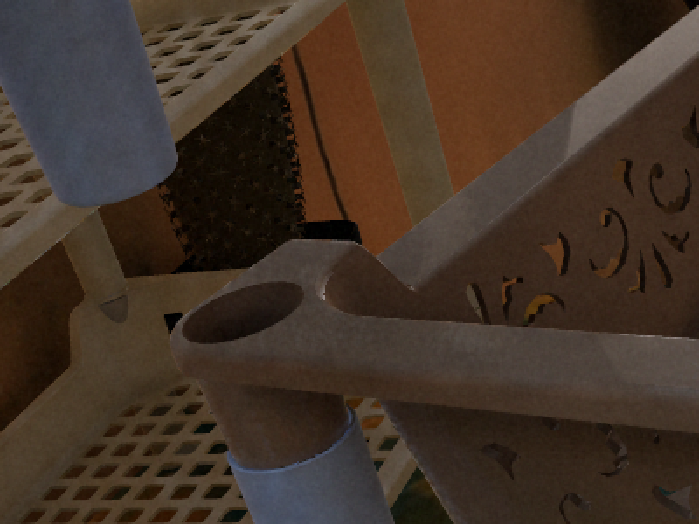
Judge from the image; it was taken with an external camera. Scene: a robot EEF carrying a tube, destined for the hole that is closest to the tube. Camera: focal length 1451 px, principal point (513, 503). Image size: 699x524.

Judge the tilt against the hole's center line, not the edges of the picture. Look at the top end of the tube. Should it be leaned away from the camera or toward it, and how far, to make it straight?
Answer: Away from the camera, 5 degrees
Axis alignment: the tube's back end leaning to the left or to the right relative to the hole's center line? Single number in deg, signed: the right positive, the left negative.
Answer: 1
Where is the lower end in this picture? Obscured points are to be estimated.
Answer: (118, 178)
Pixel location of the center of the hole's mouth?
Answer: (243, 312)
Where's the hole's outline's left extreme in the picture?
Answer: (182, 334)
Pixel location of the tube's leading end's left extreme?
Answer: (56, 198)
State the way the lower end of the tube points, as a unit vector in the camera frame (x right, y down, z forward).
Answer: [0.20, 0.78, 0.59]
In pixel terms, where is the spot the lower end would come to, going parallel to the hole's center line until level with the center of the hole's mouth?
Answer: (182, 336)
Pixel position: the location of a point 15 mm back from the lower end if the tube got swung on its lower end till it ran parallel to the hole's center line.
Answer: (68, 54)
